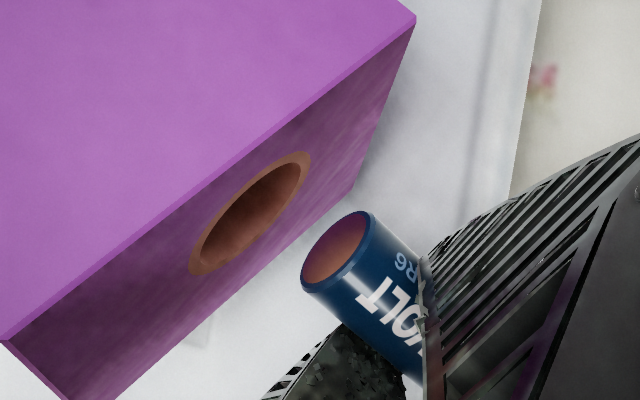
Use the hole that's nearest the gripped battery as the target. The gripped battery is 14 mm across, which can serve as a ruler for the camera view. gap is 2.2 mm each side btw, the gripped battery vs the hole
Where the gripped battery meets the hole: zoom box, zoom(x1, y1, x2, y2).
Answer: zoom(140, 30, 450, 340)
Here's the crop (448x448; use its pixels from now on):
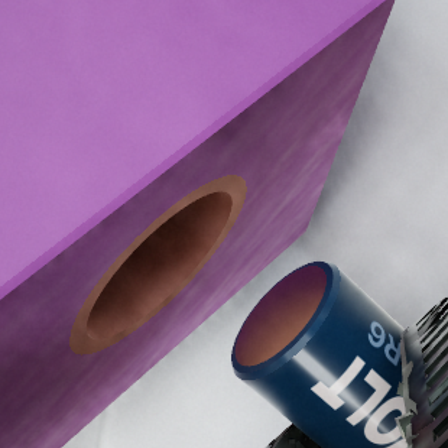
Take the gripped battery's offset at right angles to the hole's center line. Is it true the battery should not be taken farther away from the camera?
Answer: Yes
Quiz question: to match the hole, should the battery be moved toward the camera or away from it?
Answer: Toward it
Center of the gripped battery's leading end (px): [279, 314]
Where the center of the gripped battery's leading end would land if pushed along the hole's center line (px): [200, 239]
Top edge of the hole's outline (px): [230, 195]
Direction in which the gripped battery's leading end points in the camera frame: [-0.70, -0.63, -0.34]
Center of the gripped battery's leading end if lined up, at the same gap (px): [242, 344]
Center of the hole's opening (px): [161, 266]
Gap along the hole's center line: 10.6 mm
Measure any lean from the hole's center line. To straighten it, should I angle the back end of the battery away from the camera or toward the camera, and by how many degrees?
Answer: Toward the camera, 33 degrees
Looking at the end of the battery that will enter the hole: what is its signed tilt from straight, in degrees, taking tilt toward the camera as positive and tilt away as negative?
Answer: 33°
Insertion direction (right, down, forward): [-0.71, -0.66, 0.23]
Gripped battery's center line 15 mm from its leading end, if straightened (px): [398, 427]
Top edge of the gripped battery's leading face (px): [328, 258]
